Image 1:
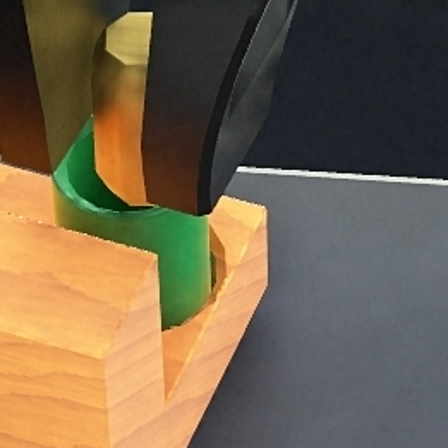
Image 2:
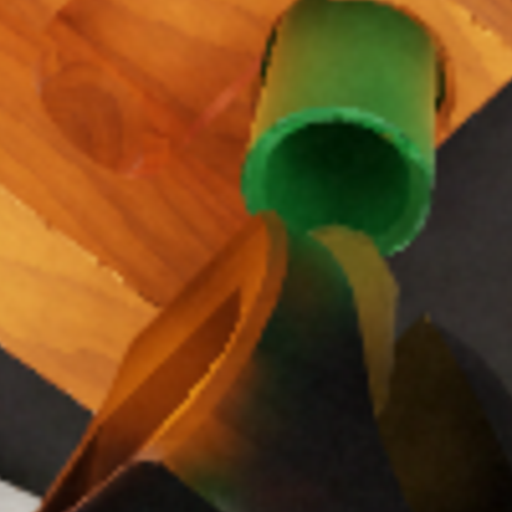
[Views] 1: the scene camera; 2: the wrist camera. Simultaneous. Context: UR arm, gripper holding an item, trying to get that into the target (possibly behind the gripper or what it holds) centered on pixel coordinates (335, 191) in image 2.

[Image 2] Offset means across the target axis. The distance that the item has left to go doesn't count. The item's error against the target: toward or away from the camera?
Away

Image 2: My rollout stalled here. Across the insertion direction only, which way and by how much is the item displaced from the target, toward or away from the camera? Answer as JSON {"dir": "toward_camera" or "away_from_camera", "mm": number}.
{"dir": "away_from_camera", "mm": 6.0}

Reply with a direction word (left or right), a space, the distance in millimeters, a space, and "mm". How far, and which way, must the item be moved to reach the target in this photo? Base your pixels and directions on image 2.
left 1.0 mm

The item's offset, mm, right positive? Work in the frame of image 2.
1.0 mm

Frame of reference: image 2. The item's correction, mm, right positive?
-1.0 mm
